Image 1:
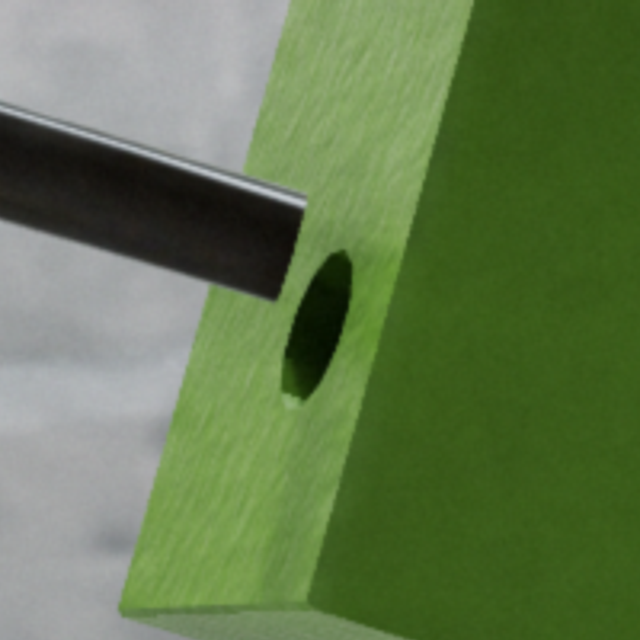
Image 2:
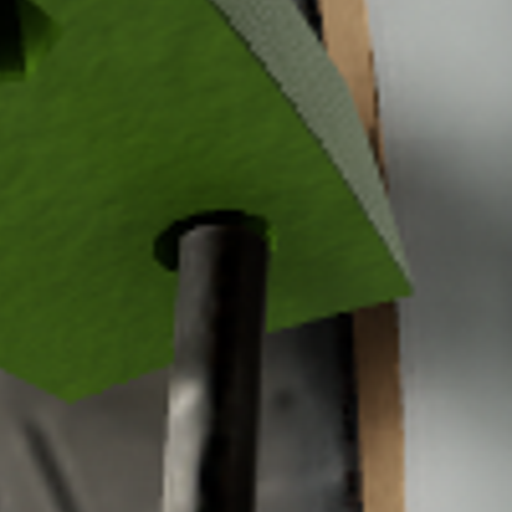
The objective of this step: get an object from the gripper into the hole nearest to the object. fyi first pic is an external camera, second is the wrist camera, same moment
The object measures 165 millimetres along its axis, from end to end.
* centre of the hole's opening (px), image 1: (316, 329)
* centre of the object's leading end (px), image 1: (291, 248)
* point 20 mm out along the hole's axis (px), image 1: (6, 220)
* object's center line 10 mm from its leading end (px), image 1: (129, 199)
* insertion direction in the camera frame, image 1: [0.88, 0.27, 0.40]
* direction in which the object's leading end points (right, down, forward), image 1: [0.95, 0.27, 0.18]
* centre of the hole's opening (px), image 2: (215, 244)
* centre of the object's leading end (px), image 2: (224, 245)
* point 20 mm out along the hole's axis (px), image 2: (254, 431)
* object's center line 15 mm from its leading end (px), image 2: (214, 400)
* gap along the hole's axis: 0.0035 m
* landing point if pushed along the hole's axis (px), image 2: (217, 215)
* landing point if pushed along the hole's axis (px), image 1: (343, 267)

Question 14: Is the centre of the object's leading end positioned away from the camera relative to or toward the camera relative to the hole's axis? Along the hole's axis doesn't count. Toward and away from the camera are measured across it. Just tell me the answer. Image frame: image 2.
toward

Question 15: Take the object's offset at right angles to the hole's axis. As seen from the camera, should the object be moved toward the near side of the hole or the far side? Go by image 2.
far

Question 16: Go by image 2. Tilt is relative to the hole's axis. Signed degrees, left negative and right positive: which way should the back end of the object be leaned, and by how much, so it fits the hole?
+12°

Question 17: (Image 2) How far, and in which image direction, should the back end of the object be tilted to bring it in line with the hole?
12° to the right

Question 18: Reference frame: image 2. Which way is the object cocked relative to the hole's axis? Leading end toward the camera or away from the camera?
toward
